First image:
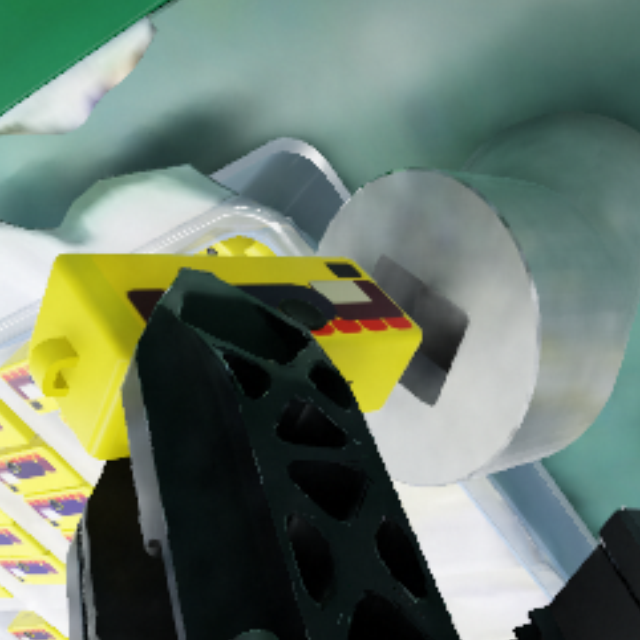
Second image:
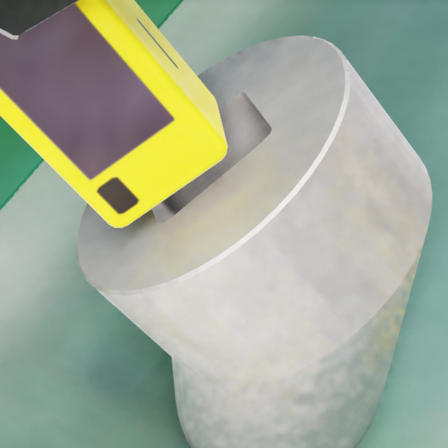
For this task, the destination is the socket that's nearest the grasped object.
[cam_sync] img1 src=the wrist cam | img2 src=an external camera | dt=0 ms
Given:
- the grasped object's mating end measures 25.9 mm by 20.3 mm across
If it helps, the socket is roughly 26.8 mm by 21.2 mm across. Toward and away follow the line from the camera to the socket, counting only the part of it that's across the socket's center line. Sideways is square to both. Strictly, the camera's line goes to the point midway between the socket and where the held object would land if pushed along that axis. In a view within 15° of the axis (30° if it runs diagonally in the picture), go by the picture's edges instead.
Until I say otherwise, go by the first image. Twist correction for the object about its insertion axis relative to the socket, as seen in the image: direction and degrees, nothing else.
counterclockwise 9°
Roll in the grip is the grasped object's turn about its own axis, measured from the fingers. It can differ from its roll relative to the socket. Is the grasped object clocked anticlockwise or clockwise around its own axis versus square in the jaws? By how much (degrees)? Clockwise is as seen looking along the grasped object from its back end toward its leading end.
0°
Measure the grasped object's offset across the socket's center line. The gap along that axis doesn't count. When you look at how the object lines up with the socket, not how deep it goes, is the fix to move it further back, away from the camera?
No
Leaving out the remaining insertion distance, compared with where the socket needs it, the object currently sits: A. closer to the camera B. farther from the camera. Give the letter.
B
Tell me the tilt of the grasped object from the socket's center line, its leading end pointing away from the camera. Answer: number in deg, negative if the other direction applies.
1
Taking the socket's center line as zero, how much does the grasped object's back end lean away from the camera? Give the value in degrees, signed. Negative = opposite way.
-1
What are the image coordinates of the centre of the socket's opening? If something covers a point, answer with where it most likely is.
[406, 330]
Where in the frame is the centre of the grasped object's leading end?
[368, 333]
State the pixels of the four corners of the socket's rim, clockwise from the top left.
[380, 251], [471, 316], [433, 411], [349, 341]
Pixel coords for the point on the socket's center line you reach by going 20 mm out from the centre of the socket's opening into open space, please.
[329, 336]
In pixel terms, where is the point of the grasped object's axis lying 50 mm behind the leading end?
[137, 351]
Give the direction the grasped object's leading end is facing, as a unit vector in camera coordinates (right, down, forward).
[0.65, -0.08, 0.76]
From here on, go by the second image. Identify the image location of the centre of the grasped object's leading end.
[170, 168]
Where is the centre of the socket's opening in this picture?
[202, 156]
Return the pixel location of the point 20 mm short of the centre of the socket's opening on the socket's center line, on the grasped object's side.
[134, 81]
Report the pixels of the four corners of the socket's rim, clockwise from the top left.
[138, 177], [242, 89], [274, 131], [159, 227]
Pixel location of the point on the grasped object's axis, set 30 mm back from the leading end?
[61, 47]
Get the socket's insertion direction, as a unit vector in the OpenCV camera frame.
[0.59, 0.61, 0.53]
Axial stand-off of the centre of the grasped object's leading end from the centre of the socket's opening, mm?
4 mm
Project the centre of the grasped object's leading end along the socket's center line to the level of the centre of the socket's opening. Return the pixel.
[184, 182]
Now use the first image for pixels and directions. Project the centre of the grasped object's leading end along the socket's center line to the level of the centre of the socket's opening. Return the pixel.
[383, 331]
